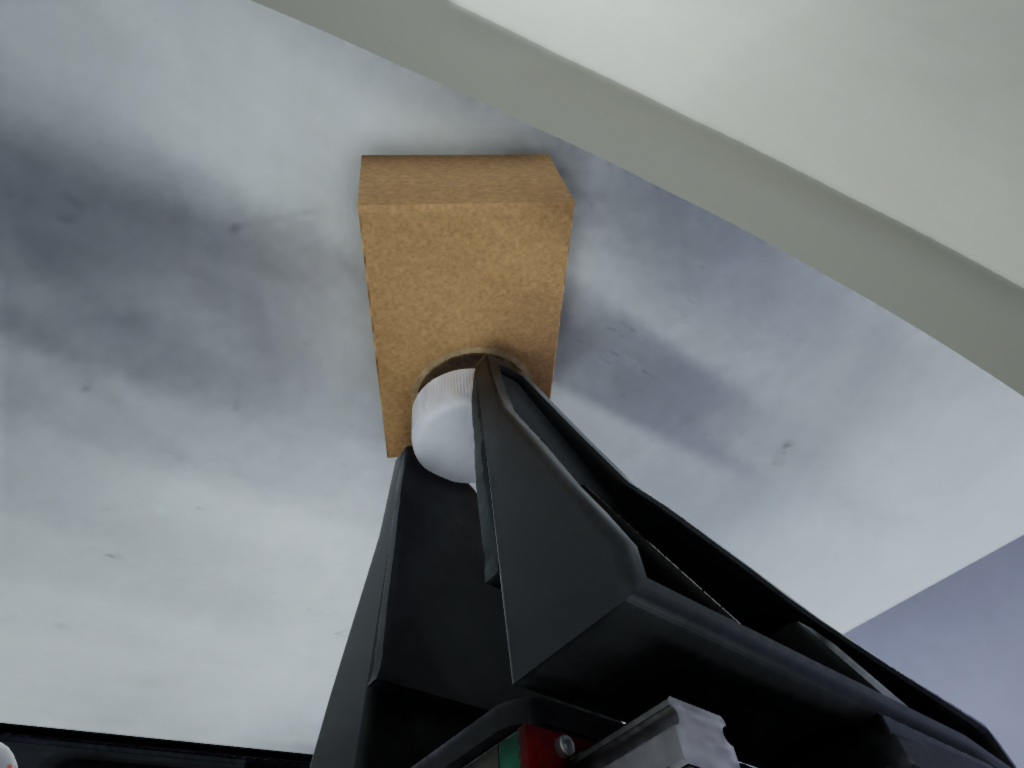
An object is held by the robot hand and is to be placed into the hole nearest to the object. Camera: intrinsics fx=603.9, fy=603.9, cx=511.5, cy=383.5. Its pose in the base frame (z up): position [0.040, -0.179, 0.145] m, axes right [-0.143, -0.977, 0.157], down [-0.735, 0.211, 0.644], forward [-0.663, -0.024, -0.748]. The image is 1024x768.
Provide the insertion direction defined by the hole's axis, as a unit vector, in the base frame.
[0.00, 0.00, -1.00]
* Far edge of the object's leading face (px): (475, 453)
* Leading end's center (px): (469, 413)
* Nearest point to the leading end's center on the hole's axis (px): (476, 417)
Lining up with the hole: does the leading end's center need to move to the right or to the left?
Right
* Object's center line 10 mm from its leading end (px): (471, 441)
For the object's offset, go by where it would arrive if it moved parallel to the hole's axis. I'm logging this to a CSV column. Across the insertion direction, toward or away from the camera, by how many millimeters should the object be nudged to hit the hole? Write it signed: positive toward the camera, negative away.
-1.8
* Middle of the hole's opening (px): (473, 397)
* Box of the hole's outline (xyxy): [417, 353, 528, 436]
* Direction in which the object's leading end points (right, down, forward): [-0.10, -0.62, 0.78]
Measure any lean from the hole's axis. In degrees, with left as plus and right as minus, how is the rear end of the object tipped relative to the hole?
+2.9°
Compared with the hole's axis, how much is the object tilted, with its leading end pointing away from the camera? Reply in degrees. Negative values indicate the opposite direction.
+2.4
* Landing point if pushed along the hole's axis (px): (466, 393)
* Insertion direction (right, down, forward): [-0.16, -0.64, 0.75]
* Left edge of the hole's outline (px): (418, 406)
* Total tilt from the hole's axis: 3.8 degrees
